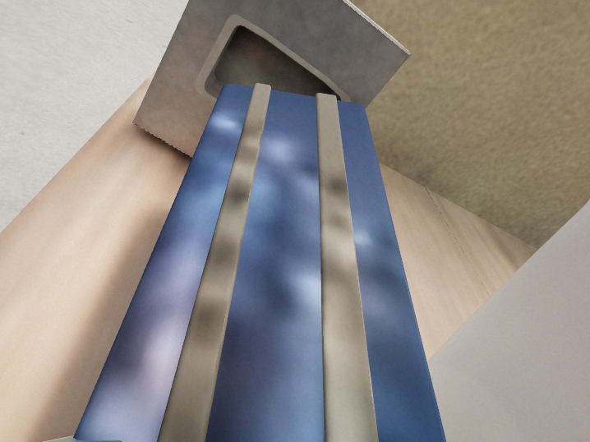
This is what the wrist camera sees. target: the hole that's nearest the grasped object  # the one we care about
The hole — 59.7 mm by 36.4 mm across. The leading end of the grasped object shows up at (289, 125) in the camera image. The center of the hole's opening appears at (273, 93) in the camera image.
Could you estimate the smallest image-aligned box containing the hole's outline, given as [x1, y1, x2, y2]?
[201, 19, 345, 153]
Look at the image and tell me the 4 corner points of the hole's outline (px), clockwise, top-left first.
(239, 19), (345, 97), (300, 153), (201, 88)
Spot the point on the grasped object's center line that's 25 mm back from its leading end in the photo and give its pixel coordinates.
(286, 159)
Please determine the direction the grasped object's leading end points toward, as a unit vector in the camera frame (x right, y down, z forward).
[0.07, -0.66, 0.75]
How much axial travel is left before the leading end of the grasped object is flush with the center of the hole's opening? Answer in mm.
32.2 mm
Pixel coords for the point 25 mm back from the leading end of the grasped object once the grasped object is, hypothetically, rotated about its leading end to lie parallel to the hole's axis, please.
(287, 151)
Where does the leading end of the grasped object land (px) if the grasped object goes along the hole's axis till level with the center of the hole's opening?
(291, 100)
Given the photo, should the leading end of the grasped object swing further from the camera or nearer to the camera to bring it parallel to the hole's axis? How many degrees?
7° further
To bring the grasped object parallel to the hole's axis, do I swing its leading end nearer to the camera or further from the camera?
Further
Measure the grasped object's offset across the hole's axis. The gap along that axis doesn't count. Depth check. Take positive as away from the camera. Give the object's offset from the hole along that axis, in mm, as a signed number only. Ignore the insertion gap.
+2.3
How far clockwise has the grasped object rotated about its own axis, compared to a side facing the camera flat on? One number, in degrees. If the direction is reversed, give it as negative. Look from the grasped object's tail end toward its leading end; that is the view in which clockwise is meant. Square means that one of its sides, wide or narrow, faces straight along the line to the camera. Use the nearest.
5
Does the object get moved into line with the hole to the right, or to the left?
left
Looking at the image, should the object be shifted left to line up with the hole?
Yes
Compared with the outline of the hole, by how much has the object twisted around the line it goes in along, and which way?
Anticlockwise, 26°.
